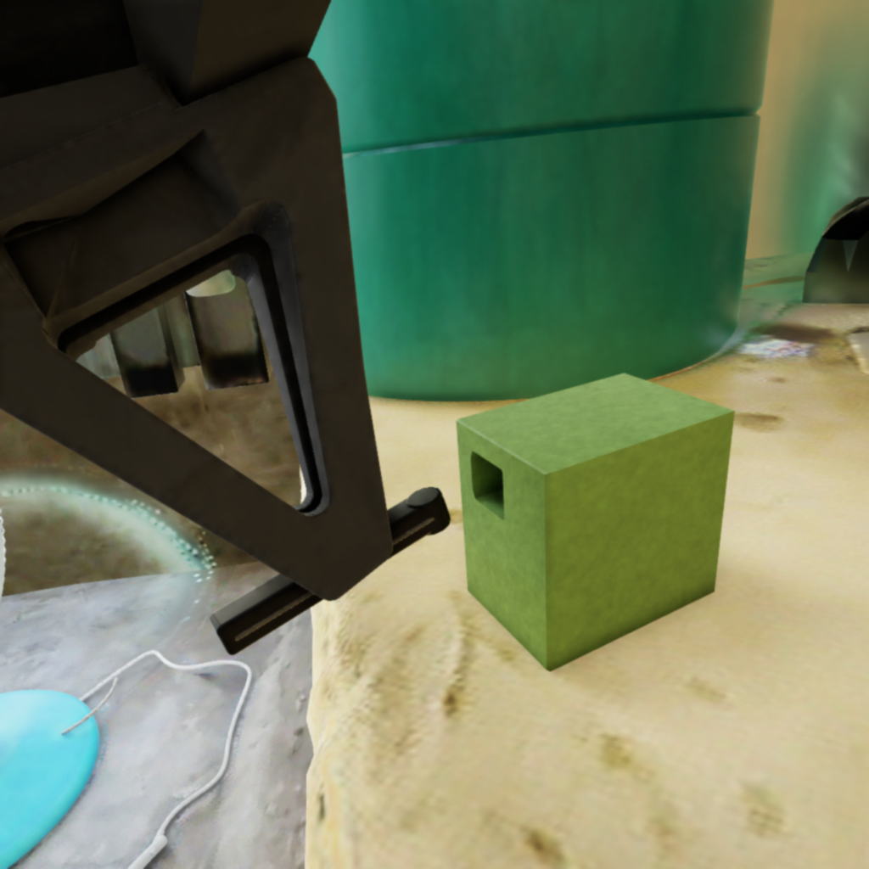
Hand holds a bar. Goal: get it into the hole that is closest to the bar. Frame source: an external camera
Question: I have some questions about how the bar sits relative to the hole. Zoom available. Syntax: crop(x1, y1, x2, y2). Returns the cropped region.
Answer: crop(360, 360, 590, 590)
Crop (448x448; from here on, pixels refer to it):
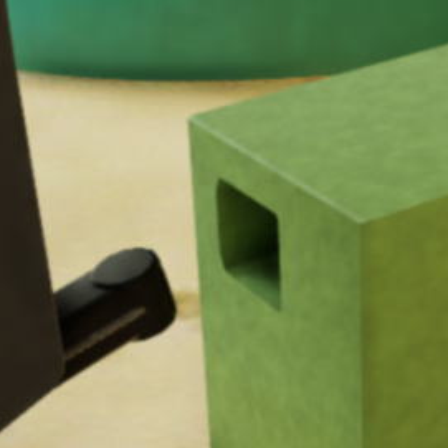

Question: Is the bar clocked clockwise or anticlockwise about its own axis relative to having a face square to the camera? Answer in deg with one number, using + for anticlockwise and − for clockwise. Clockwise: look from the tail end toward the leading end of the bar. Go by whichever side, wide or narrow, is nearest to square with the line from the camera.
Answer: -31

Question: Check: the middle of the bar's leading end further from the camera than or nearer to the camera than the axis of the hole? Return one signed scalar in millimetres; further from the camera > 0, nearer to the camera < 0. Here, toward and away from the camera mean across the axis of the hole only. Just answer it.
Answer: -3.1

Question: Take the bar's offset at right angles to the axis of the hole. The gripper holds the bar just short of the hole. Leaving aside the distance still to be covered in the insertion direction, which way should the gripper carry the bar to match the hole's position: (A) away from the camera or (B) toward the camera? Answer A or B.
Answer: A

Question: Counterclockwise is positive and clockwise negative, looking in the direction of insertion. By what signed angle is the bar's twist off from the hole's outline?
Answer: +6°

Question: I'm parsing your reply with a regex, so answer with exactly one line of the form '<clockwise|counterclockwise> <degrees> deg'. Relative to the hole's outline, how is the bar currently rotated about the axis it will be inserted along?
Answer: counterclockwise 6 deg

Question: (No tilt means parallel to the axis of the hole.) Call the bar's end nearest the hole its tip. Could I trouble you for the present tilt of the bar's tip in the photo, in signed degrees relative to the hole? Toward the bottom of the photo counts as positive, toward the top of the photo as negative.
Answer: -12°

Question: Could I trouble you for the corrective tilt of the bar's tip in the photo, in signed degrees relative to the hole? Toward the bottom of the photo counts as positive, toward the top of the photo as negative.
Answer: +12°
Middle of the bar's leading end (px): (160, 275)
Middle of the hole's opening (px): (247, 242)
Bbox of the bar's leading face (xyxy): [136, 242, 186, 311]
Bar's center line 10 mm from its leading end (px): (77, 325)
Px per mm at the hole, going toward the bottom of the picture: 9.5

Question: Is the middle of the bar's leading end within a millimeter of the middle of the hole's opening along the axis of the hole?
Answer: No
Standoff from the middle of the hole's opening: 11.9 mm
